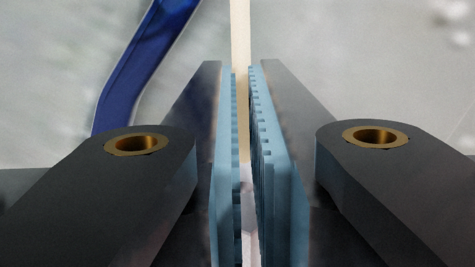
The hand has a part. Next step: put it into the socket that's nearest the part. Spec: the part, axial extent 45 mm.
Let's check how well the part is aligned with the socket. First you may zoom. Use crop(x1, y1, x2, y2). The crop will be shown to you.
crop(120, 47, 340, 267)
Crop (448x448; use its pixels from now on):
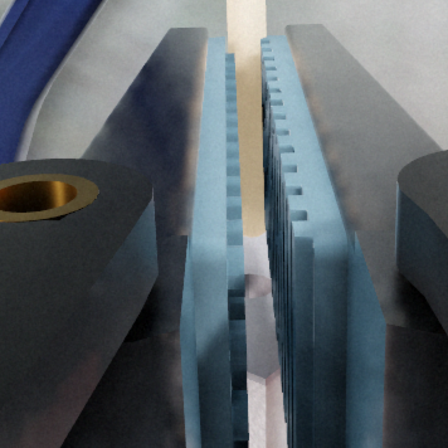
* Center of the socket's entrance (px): [249, 285]
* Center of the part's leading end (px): [252, 233]
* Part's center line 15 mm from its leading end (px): [249, 116]
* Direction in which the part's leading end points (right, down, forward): [0.03, 0.95, 0.30]
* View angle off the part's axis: 69°
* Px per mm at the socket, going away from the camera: 3.6
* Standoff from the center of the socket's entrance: 8.8 mm
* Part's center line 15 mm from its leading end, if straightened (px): [251, 118]
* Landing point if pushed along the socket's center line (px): [252, 295]
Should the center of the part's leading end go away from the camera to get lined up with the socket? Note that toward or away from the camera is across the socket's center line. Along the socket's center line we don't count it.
Yes
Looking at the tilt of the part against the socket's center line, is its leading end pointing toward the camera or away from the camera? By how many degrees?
4° toward
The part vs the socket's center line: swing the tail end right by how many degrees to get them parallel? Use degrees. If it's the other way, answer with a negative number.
1
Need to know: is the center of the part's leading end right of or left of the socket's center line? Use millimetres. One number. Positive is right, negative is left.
0.4
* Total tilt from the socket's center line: 4°
